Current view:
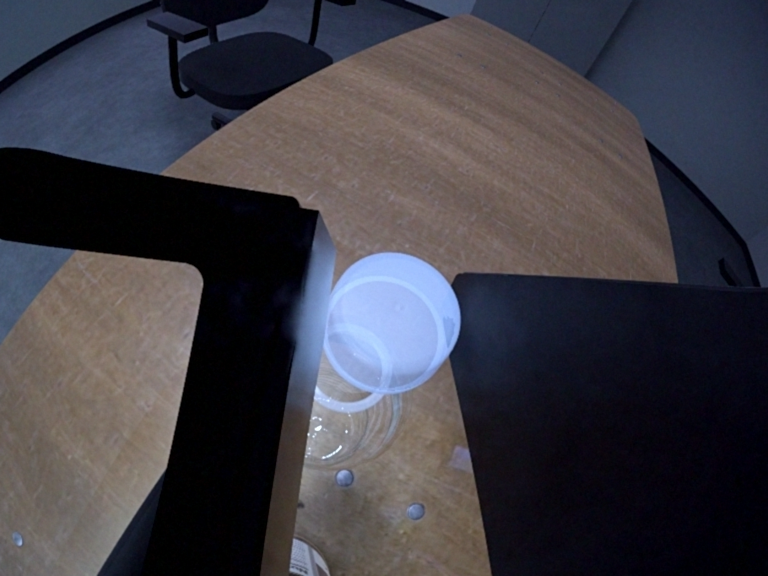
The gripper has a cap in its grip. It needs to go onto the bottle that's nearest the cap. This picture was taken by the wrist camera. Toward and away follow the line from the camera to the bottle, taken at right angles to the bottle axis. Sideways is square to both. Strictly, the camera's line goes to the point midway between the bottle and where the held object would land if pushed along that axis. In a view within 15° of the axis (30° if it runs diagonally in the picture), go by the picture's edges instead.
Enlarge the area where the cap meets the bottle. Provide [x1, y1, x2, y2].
[240, 200, 470, 430]
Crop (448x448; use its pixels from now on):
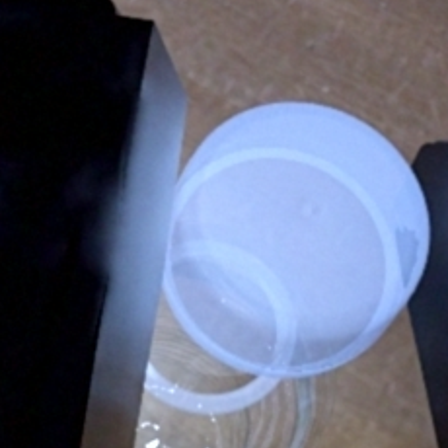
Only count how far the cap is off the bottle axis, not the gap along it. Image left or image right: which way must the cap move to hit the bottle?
Image left
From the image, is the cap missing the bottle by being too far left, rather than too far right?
No
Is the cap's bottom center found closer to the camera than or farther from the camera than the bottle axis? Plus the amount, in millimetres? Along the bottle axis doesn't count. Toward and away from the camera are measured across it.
0 mm
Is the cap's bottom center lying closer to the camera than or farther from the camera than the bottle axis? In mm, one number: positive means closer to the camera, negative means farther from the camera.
0
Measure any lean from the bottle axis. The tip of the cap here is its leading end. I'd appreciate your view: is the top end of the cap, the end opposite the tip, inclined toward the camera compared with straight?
Yes
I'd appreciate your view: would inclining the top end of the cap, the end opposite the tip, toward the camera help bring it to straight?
No
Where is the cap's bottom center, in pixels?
[281, 256]
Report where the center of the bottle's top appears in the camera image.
[208, 322]
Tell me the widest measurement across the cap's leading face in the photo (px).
244 px
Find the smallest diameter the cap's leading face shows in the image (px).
225 px
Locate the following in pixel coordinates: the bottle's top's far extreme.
[251, 251]
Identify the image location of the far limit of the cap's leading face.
[333, 164]
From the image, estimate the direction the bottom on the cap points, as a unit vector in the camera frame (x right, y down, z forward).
[-0.21, 0.43, 0.88]
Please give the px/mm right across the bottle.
6.3
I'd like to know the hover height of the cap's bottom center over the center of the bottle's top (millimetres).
35 mm
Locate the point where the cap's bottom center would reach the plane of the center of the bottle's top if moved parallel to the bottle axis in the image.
[228, 337]
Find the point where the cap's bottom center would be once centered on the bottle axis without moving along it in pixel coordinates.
[254, 236]
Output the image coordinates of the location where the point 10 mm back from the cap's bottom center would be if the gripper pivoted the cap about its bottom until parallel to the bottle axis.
[305, 220]
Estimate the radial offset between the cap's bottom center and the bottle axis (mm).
4 mm
